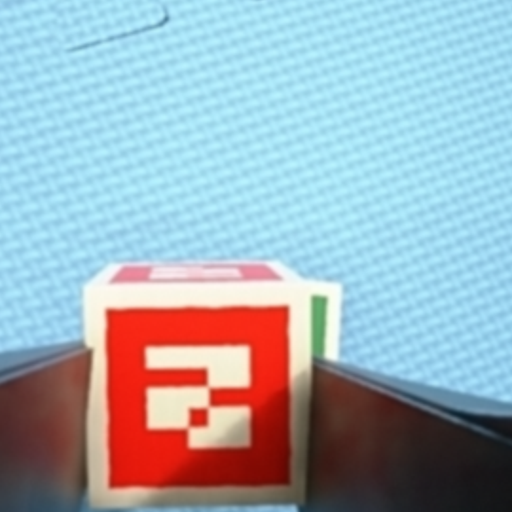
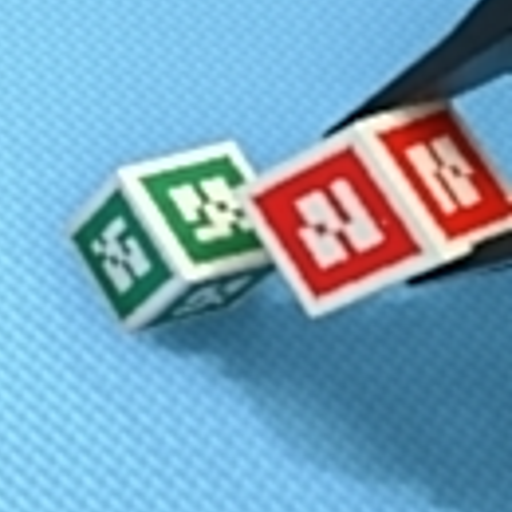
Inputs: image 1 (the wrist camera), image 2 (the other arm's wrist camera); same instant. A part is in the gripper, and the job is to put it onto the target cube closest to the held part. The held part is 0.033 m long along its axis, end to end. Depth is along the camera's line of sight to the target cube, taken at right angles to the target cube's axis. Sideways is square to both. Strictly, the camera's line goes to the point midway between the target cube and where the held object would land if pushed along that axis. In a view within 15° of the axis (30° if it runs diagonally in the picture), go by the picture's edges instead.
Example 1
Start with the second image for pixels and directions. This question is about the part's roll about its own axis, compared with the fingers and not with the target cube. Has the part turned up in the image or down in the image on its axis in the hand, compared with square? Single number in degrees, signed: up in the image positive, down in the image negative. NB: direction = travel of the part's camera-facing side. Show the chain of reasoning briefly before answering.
Across its leading end, its midline runs from [274, 175] to [355, 300]
Square in the fingers, that would run from [278, 174] to [351, 301]
So it's rolled about 5° down in the image
Answer: -5

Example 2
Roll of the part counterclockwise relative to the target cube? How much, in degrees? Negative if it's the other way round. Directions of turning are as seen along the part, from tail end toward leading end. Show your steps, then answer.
Across its leading end, its midline runs from [274, 175] to [355, 300]
Matched to the target cube, that would run from [280, 174] to [349, 302]
So it's rolled about 8° counterclockwise
Answer: 8

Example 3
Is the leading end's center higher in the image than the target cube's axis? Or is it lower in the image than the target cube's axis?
lower

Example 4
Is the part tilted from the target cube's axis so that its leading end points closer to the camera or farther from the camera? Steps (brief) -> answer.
Leading end at [314, 237]
30 mm back along its center line: [435, 179]
If it were straight, that would be at [398, 169]
The difference has a component of 19.2 px farther from the camera
At about 3.59 px/mm, that's 19.2 / 3.59 = 5.3 mm
Its tail end leans asin(5.3 / 30) = 10° that way, so its leading end points closer to the camera
Answer: closer

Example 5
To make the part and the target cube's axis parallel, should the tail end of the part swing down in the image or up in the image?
up

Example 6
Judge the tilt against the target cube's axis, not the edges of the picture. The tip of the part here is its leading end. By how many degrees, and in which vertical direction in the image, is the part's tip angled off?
12° up

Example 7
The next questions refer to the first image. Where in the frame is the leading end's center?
[195, 346]

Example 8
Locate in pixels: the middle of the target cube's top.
[269, 347]

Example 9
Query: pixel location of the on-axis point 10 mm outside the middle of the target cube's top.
[282, 347]

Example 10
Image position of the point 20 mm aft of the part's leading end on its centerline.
[196, 374]

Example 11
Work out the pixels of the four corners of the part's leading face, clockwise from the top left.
[108, 263], [279, 261], [280, 428], [112, 431]

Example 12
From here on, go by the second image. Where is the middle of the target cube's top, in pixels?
[211, 209]

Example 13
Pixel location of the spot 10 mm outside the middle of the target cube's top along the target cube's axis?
[233, 188]

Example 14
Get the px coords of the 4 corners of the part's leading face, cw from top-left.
[229, 191], [318, 161], [398, 282], [310, 318]

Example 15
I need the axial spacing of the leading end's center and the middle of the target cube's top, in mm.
20.0

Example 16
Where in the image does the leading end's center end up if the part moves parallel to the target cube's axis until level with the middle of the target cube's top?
[265, 277]

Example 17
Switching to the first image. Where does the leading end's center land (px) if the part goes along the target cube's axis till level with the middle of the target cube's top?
[179, 347]
